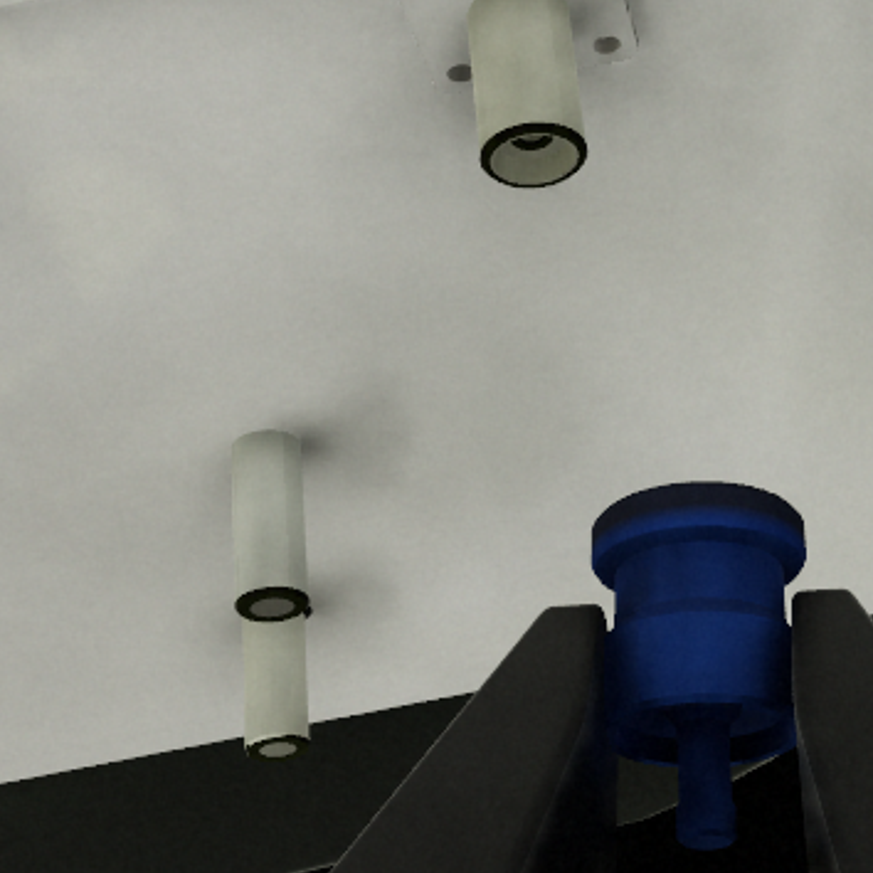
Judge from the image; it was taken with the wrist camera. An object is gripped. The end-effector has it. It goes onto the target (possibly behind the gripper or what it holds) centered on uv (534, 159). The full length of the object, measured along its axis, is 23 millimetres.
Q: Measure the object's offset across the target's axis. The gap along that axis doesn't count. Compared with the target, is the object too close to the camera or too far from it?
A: Too close
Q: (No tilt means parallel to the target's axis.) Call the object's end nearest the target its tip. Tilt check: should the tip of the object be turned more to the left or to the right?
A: left
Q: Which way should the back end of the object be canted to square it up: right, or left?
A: It should be canted right.
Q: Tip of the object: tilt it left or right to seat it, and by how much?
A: Left by 7°
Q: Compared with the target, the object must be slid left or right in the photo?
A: Left
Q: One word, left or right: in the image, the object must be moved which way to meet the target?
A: left
